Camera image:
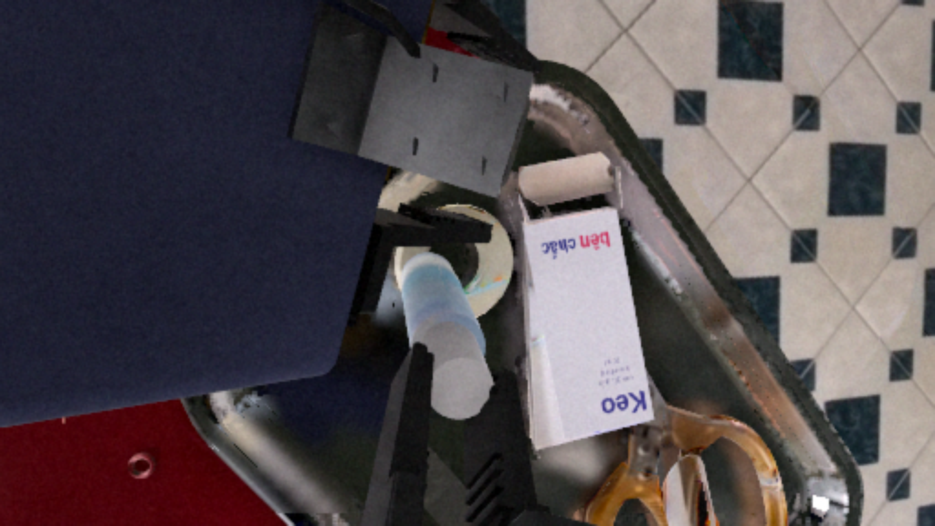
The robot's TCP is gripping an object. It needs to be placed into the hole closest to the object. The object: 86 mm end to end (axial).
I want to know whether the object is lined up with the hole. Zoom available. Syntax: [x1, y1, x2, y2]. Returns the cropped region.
[330, 210, 560, 440]
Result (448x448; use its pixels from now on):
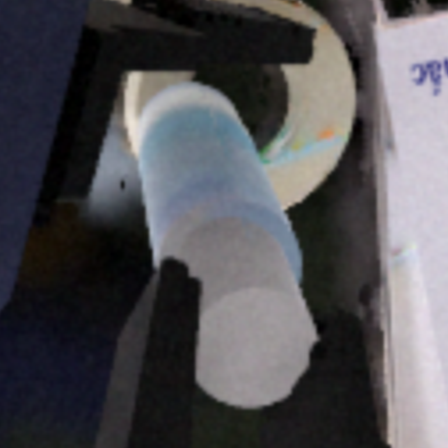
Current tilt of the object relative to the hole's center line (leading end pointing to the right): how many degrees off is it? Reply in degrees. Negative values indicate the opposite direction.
5
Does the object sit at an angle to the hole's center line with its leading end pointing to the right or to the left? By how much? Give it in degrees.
Right, 5°
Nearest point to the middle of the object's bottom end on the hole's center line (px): (255, 106)
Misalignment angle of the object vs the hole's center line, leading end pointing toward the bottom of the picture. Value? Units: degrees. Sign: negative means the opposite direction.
-13
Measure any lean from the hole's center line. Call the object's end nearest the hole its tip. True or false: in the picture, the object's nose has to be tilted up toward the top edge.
False
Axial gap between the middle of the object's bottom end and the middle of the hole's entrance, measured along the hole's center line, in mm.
Unclear from nearly end-on: probably 0 to 14 mm. A look from the side would help.
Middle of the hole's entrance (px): (248, 104)
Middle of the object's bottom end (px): (189, 134)
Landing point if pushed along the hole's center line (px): (183, 131)
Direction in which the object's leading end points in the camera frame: [-0.16, -0.28, 0.94]
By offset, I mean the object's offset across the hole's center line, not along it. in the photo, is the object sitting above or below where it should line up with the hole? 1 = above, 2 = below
2
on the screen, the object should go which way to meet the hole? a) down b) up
b
